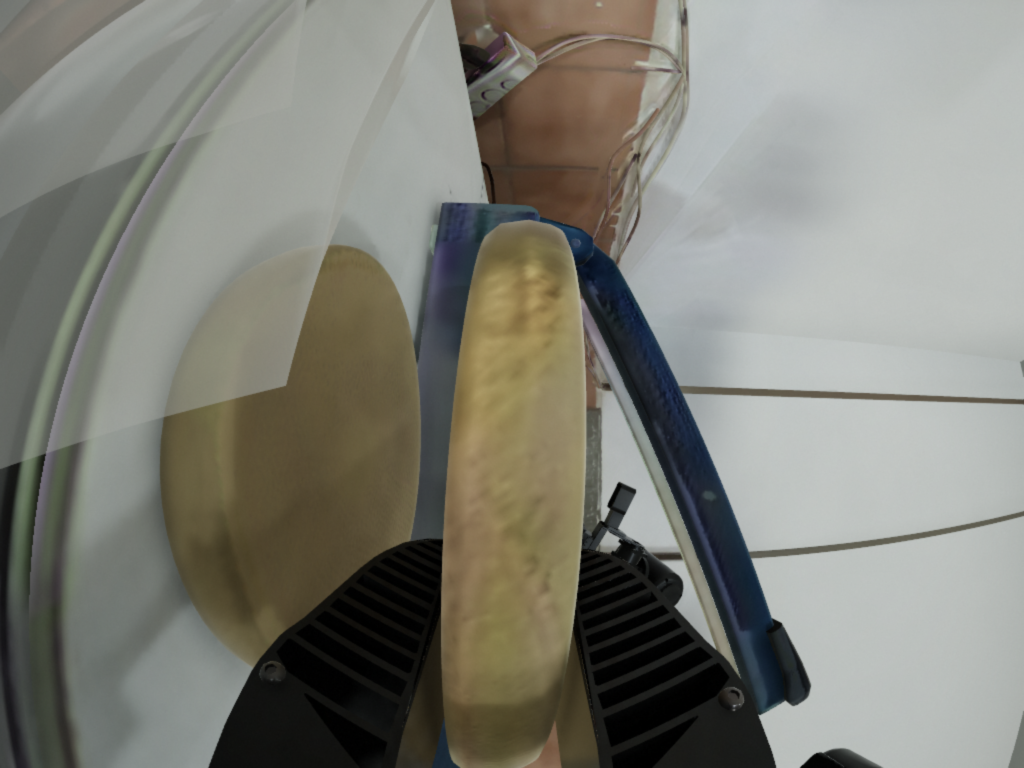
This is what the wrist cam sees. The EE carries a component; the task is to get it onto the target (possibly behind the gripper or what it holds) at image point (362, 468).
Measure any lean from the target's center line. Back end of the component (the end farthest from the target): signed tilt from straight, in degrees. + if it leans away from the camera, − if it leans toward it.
6.1°

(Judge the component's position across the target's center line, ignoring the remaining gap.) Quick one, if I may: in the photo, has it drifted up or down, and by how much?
Down, 5.4 mm

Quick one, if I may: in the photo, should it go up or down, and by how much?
Up, 5.4 mm

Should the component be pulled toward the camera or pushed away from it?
pushed
